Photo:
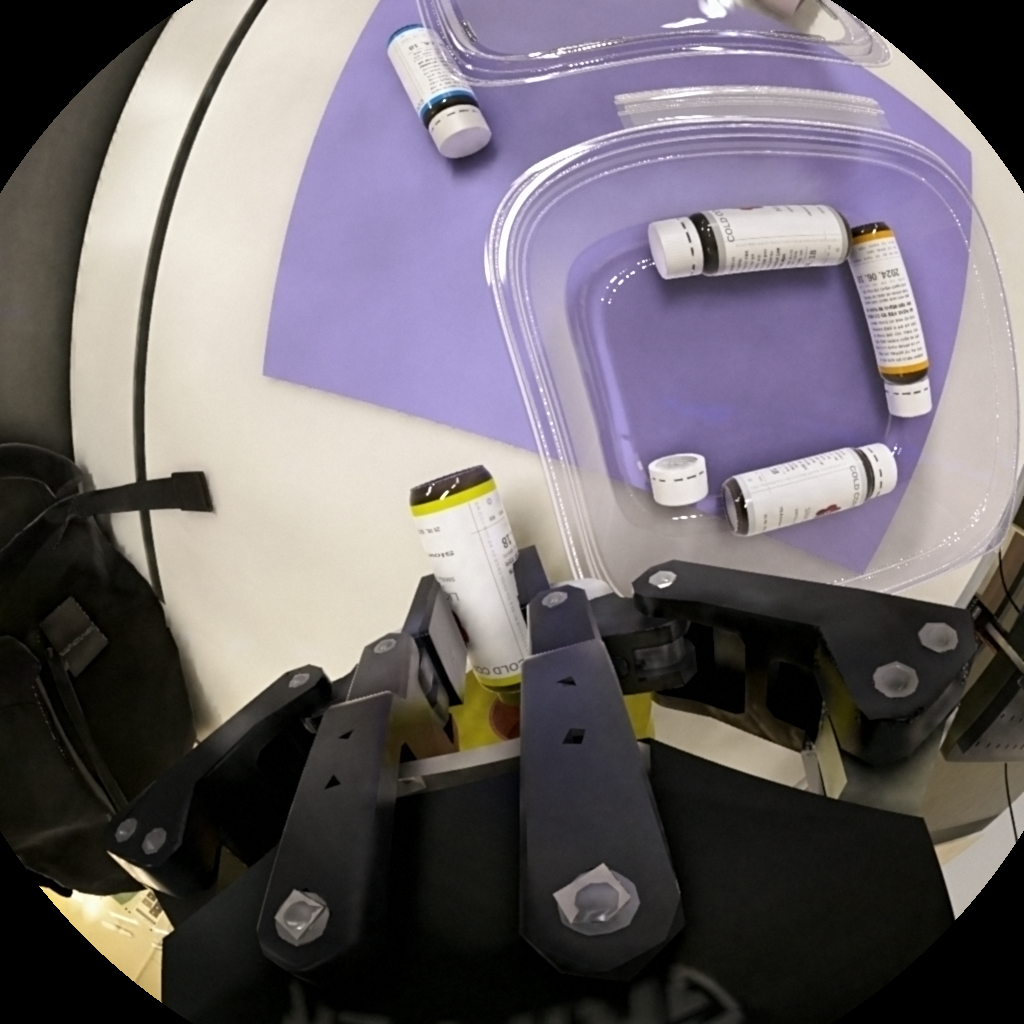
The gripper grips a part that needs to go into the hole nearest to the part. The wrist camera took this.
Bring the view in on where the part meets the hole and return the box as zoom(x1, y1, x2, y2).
zoom(330, 460, 700, 830)
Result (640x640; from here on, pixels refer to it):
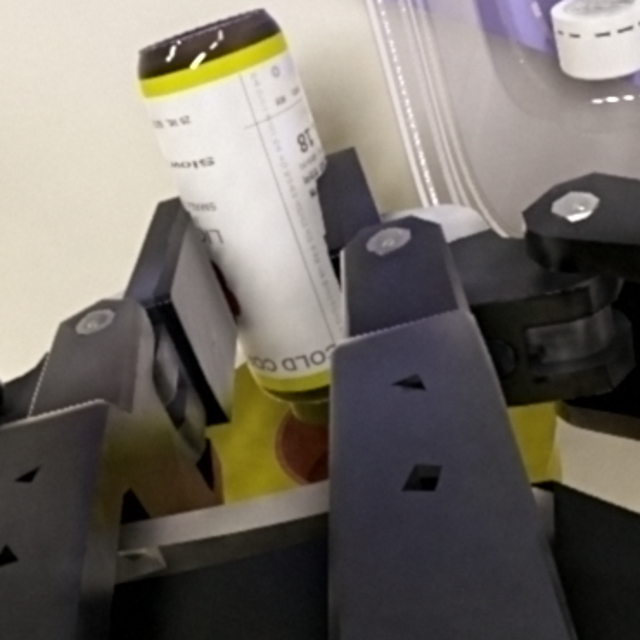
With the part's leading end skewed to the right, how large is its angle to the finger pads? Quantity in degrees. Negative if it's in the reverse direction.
0
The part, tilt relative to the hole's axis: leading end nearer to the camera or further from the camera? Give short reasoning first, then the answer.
Leading end at (334, 396)
50 mm back along its center line: (242, 148)
If it were straight, that would be at (250, 158)
The difference has a component of 15.4 px further from the camera
At about 2.33 px/mm, that's 15.4 / 2.33 = 6.6 mm
Its rear end leans asin(6.6 / 50) = 8° that way, so its leading end points nearer to the camera
Final answer: nearer
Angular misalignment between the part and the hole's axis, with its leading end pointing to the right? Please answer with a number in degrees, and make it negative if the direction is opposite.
1
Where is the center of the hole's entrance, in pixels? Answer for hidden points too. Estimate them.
(355, 428)
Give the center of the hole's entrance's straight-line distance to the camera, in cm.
14.3 cm
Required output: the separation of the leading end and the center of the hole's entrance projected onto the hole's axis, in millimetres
10.0 mm
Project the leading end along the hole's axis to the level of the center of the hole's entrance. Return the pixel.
(347, 432)
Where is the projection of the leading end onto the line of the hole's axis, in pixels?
(343, 392)
